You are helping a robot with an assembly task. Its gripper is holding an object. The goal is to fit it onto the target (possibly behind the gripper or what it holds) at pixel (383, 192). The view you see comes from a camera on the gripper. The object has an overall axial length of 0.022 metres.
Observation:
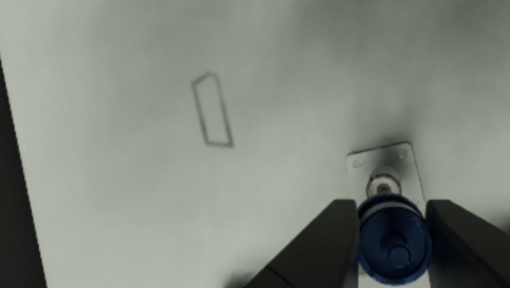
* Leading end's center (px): (387, 229)
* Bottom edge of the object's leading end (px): (387, 267)
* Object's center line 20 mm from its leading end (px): (398, 253)
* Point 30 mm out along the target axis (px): (379, 221)
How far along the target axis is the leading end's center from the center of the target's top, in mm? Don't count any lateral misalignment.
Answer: Unclear when looking along the axis: probably 13 to 28 mm. A look from the side would settle it.
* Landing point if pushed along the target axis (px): (389, 206)
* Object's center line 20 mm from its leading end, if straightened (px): (385, 259)
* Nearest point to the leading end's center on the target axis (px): (380, 211)
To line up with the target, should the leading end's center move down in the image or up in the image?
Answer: Up
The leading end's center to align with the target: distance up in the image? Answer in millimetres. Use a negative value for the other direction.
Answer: 3.5
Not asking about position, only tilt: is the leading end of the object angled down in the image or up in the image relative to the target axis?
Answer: Down
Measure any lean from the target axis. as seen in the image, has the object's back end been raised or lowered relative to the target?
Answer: it's been raised.
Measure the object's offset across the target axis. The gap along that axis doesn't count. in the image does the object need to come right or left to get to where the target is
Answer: left
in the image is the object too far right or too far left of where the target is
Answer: too far right
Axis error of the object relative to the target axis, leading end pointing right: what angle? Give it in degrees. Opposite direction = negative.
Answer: -6
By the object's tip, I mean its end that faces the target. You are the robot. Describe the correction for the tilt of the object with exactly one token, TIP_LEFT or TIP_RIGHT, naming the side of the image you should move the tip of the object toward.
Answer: TIP_RIGHT
